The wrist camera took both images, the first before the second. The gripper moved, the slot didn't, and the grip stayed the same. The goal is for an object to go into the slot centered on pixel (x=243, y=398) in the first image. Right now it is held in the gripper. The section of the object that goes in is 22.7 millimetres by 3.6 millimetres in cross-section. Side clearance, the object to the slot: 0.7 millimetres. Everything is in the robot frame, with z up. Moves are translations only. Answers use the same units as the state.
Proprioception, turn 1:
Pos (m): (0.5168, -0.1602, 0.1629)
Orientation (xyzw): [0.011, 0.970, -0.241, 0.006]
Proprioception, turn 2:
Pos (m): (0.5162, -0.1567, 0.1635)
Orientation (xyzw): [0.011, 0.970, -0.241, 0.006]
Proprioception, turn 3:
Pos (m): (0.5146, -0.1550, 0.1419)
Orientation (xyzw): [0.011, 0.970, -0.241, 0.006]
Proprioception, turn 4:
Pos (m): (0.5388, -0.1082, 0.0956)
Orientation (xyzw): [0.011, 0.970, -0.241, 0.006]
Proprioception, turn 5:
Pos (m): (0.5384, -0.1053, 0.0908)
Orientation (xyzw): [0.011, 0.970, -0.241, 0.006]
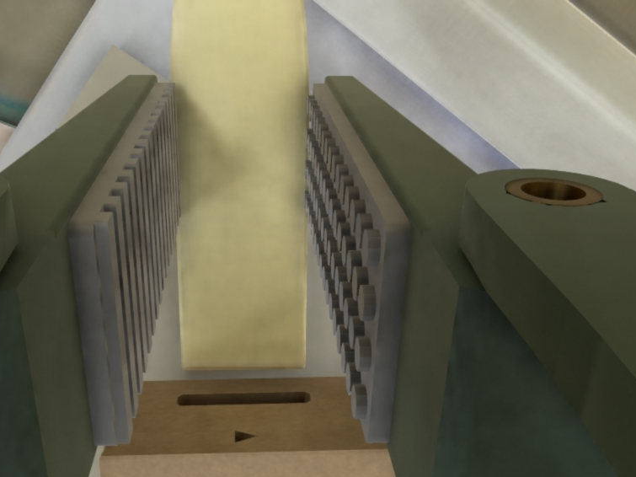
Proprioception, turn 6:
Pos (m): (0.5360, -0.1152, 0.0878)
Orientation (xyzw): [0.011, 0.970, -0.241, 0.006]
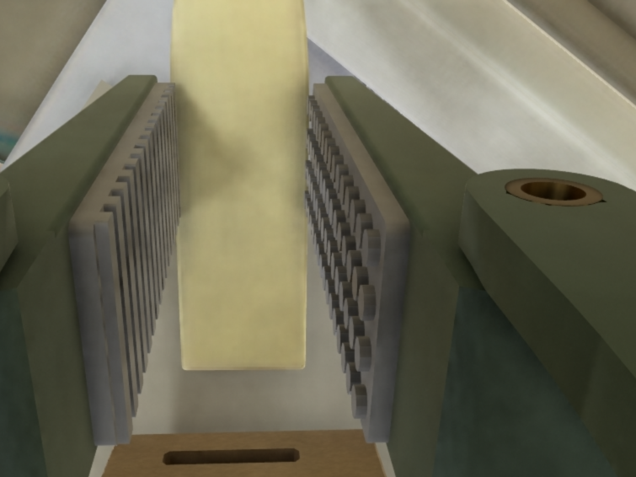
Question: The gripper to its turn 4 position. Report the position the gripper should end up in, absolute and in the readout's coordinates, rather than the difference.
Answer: (0.5388, -0.1082, 0.0956)
